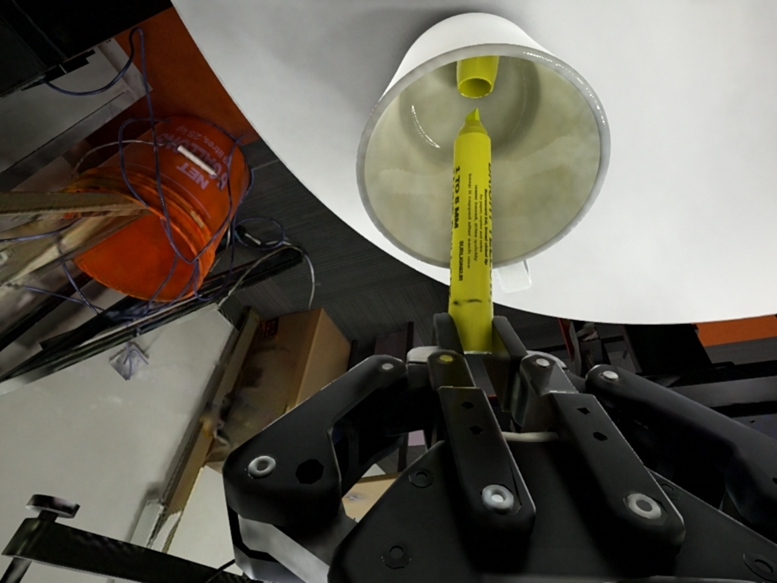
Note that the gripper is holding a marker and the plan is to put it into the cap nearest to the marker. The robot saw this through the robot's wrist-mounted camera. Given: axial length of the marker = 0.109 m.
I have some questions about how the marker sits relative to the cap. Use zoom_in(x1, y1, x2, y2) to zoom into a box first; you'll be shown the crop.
zoom_in(400, 60, 560, 220)
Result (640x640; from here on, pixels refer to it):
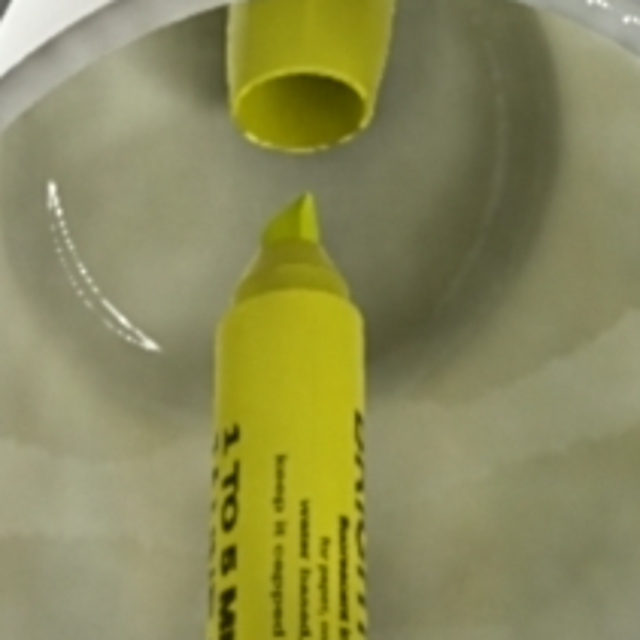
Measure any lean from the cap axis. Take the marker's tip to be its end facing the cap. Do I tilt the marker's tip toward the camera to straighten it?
Yes.
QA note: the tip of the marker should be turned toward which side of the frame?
Right
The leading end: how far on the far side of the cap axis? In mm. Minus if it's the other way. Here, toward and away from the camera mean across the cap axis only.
-2
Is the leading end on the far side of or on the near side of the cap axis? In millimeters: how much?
Near side, 2 mm
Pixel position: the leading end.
(294, 199)
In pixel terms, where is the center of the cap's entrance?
(300, 112)
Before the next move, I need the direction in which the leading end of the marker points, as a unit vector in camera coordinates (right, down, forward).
[0.05, -0.98, 0.18]
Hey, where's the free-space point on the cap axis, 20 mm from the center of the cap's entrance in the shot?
(284, 277)
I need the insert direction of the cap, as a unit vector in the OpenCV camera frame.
[0.11, -0.99, 0.09]
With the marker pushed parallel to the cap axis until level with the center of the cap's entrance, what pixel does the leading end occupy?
(303, 101)
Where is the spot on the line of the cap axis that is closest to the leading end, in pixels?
(291, 209)
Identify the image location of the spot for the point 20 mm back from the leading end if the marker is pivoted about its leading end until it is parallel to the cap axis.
(277, 368)
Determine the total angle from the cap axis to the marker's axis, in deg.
7°
